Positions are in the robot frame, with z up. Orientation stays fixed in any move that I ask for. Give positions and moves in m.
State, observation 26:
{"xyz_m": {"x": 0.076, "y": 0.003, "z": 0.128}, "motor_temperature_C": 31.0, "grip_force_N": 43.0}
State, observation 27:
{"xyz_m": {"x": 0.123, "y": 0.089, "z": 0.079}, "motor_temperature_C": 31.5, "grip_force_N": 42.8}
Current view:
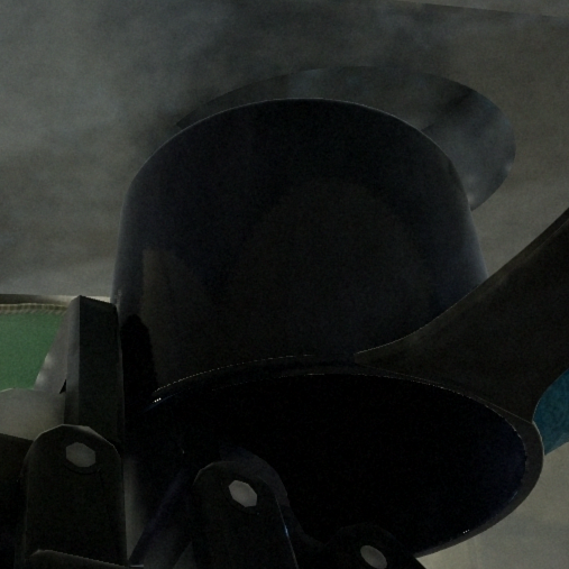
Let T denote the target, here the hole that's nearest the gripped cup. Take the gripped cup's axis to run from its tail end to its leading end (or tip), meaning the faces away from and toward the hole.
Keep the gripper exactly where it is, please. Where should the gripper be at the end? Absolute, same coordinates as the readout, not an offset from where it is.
{"x": 0.123, "y": 0.089, "z": 0.079}

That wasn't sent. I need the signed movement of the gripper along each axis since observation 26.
{"x": 0.047, "y": 0.086, "z": -0.049}
